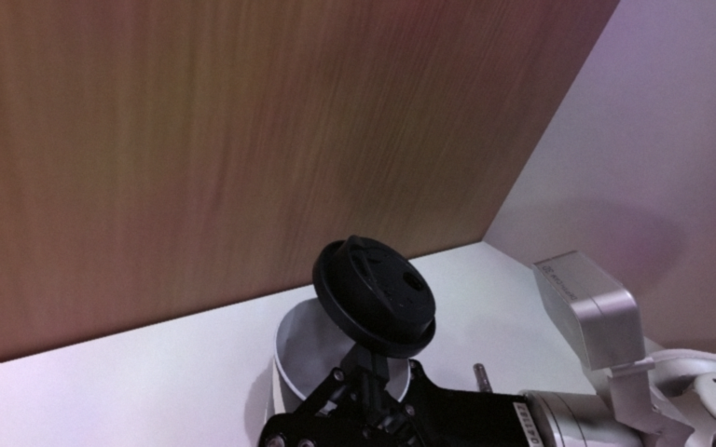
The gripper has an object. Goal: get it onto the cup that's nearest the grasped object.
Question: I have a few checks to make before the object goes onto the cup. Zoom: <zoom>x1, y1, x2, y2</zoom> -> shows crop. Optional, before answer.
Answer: <zoom>220, 157, 510, 447</zoom>
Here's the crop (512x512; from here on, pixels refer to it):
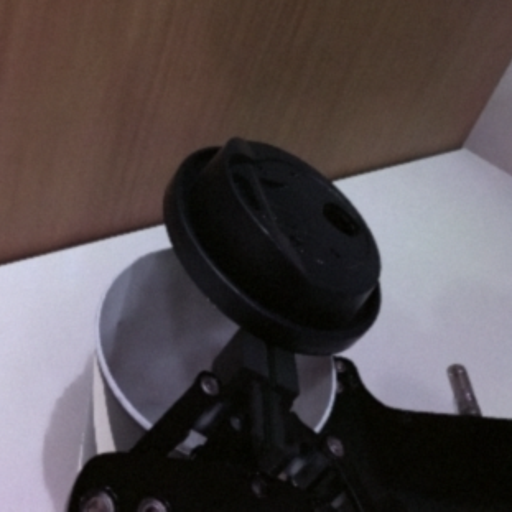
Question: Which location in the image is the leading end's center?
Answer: (269, 242)
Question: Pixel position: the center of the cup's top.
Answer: (221, 330)
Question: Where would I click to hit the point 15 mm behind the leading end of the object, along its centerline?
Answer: (291, 216)
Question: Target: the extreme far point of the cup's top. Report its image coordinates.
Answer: (253, 261)
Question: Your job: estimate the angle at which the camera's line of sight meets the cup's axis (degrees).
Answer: 46
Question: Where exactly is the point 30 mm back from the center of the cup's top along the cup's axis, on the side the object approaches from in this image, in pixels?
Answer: (249, 267)
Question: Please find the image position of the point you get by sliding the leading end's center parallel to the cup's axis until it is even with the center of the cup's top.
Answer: (246, 294)
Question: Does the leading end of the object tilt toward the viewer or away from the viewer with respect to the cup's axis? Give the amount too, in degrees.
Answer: 1° away
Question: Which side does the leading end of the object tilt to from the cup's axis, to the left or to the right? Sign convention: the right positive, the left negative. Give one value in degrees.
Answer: -12
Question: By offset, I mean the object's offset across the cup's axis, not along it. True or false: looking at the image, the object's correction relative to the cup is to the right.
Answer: False
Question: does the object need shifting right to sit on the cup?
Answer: no
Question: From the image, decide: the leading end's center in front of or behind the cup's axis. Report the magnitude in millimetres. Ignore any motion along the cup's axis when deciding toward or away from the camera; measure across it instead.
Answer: 23.3 mm behind
